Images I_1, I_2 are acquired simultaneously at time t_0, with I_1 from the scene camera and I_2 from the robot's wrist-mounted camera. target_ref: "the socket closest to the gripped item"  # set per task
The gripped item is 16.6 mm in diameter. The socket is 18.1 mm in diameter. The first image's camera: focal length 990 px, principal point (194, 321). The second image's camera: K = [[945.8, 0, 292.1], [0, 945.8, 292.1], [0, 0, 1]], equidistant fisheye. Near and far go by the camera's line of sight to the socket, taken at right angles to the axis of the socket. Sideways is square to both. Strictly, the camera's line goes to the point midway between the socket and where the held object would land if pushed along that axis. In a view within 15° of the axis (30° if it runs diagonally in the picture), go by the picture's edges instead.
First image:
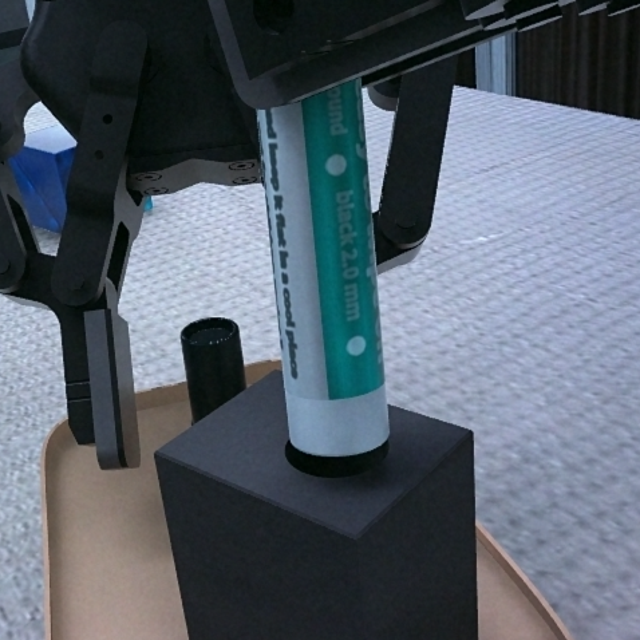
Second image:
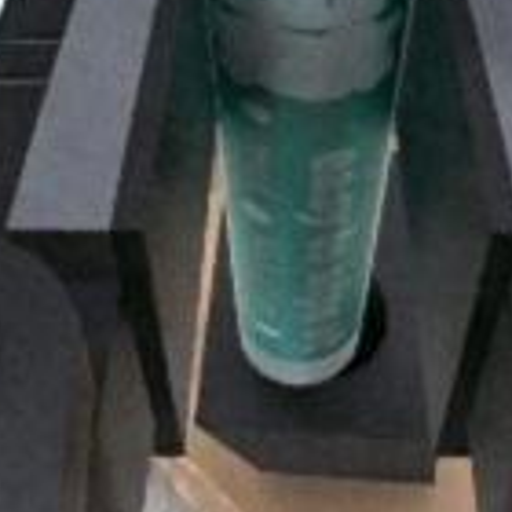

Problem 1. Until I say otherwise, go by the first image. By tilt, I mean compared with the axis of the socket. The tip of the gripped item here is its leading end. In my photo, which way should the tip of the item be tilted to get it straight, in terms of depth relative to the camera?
Away from the camera
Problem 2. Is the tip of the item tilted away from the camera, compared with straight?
No
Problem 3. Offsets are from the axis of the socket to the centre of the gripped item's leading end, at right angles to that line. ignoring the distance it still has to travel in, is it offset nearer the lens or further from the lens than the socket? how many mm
nearer the lens, 4 mm
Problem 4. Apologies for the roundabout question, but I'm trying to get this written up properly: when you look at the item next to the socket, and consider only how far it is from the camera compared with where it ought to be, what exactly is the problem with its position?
It's too close to the camera
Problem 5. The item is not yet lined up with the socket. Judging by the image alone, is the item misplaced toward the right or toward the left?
Toward the right
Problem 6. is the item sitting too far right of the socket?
yes
